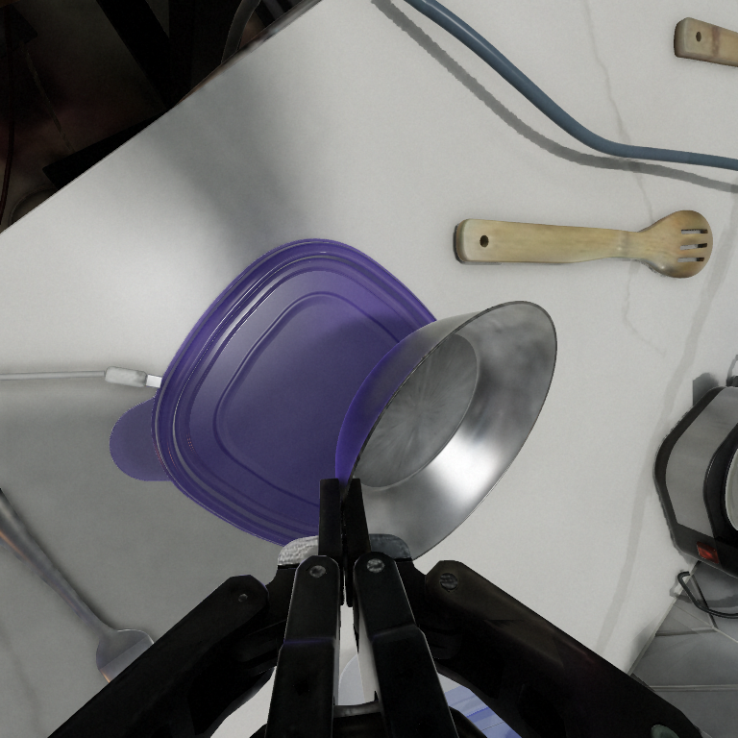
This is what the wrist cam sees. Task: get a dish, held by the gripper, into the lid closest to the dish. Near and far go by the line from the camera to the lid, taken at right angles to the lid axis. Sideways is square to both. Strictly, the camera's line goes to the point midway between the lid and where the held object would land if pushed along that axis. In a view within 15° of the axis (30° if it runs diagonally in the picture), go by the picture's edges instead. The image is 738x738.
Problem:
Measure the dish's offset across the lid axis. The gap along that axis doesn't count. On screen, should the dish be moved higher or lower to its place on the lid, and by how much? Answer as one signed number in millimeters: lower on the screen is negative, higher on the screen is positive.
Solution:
-17.6 mm
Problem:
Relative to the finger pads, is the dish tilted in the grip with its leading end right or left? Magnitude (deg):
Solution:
33° left
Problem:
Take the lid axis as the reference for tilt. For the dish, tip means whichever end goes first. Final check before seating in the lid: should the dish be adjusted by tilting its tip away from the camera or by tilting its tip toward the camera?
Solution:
It should be adjusted by tilting its tip 25° away from the camera.
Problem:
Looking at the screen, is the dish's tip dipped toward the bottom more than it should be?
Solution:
No
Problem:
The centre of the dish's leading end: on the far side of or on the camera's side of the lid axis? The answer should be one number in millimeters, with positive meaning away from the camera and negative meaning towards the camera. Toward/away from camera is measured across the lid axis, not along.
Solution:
12.6
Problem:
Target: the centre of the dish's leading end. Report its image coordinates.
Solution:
(416, 412)
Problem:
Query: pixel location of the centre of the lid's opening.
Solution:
(337, 408)
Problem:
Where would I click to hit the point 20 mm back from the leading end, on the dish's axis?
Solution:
(448, 435)
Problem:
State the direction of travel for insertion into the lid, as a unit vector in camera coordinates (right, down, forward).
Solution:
[-0.42, -0.14, 0.90]
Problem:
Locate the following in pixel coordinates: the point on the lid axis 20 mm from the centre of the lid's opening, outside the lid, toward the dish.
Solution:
(350, 416)
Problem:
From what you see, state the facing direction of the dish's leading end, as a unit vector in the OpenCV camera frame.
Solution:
[-0.63, -0.45, 0.63]
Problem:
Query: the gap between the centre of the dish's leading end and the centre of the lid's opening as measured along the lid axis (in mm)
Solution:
54.5
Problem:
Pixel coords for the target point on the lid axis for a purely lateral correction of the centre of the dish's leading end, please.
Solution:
(379, 435)
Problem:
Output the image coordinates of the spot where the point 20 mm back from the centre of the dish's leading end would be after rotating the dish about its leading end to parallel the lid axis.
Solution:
(441, 423)
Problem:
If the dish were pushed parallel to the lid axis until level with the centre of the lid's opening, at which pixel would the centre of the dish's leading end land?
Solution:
(368, 390)
